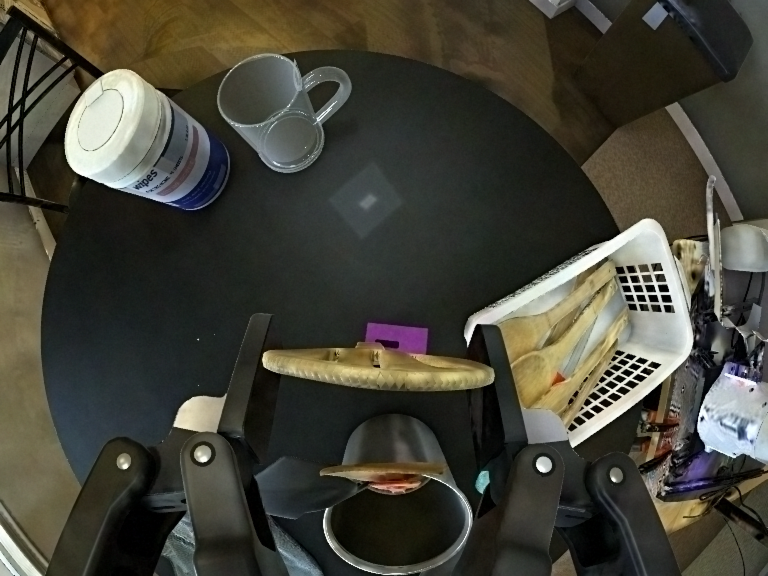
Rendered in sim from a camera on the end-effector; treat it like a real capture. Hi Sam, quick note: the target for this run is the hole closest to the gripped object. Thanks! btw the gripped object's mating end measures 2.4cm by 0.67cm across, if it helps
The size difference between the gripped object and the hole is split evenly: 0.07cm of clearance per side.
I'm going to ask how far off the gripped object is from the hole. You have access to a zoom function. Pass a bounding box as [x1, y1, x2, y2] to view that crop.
[330, 260, 440, 370]
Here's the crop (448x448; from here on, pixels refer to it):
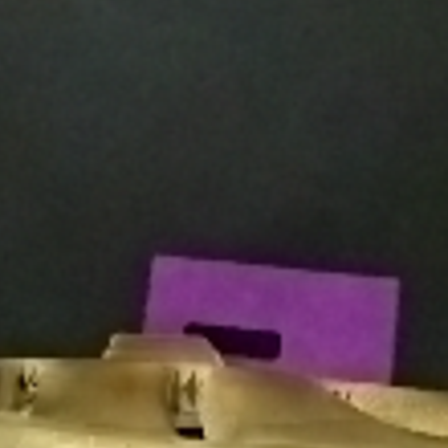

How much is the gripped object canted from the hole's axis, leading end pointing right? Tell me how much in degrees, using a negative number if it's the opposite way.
-5

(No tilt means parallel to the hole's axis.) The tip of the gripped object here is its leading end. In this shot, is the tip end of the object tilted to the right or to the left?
It's tilted to the left.

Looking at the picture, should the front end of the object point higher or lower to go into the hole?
lower

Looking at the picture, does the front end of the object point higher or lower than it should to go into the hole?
higher

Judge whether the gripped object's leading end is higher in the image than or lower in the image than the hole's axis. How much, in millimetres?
3 mm lower

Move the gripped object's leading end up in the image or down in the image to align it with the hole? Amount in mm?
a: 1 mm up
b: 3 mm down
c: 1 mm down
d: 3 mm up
d

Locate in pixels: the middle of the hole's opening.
(231, 342)

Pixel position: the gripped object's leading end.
(159, 346)

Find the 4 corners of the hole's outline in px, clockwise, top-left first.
(184, 322), (282, 332), (279, 362), (180, 352)

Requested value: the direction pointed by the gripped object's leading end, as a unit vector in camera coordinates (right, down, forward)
[-0.06, 0.14, 0.99]

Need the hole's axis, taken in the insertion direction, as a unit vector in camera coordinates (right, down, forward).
[0.03, 0.41, 0.91]

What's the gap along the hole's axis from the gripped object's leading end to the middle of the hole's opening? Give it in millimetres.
Hard to tell from nearly end-on: probably 0 to 23 mm. A look from the side would help.

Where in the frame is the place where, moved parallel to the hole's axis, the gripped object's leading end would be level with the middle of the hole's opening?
(160, 352)
